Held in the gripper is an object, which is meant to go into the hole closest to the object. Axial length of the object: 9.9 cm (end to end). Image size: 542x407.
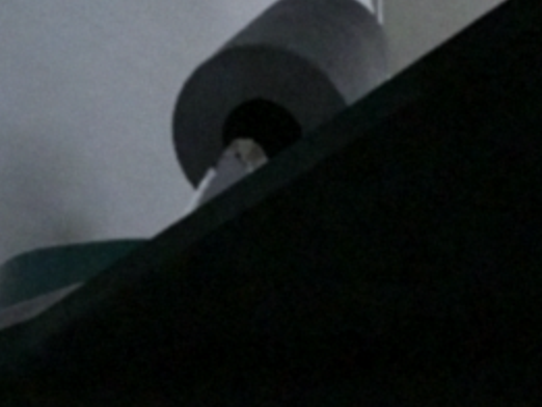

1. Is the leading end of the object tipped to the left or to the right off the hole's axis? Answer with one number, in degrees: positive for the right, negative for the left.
1

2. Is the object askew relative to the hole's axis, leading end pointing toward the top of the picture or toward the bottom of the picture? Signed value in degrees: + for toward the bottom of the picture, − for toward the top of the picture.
-9

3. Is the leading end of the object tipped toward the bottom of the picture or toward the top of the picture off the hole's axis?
up

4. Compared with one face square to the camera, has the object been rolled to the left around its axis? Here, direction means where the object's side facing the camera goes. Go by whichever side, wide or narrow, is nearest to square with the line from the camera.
no

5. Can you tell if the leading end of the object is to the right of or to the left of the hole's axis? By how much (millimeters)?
left, 0.3 mm
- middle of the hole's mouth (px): (261, 139)
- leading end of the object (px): (251, 147)
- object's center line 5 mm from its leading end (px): (240, 166)
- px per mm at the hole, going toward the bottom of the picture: 7.3
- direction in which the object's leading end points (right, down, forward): [0.24, -0.50, 0.83]
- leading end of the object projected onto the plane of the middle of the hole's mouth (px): (258, 136)
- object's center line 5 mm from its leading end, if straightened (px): (241, 160)
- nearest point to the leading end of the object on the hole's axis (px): (253, 149)
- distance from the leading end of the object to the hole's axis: 0.5 mm
